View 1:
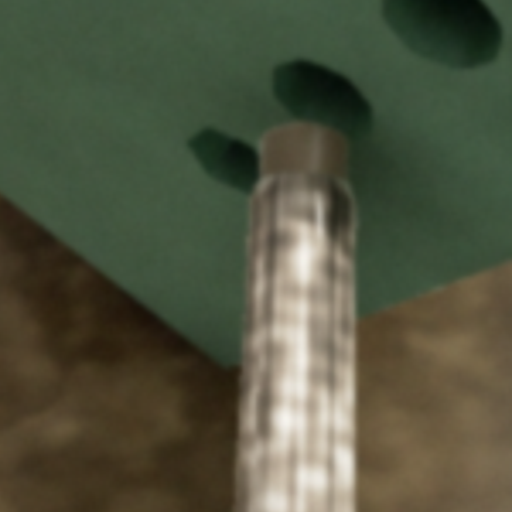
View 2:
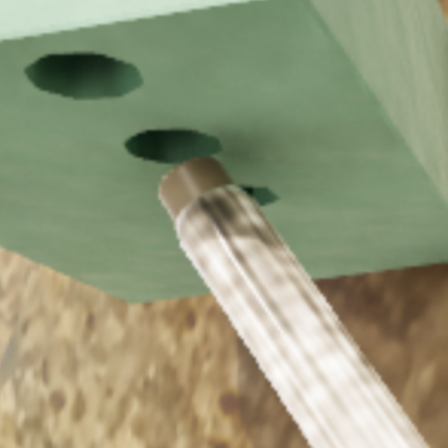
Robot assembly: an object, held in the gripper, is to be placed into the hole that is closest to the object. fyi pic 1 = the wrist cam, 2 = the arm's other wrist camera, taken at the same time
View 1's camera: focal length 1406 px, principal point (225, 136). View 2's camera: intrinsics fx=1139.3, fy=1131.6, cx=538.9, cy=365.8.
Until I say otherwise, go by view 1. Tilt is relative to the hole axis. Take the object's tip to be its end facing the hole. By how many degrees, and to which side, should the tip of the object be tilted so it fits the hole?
28.3° to the right

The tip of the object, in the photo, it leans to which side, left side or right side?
left

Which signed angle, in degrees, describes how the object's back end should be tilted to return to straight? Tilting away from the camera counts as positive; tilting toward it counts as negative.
-7.1°

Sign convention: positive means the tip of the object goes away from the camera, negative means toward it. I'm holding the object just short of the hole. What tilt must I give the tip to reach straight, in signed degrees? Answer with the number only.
7.1

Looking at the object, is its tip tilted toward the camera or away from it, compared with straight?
toward

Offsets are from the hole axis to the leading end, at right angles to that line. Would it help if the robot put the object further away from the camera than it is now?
No

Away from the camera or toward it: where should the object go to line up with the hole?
Toward it

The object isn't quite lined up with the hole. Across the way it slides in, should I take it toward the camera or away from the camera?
toward
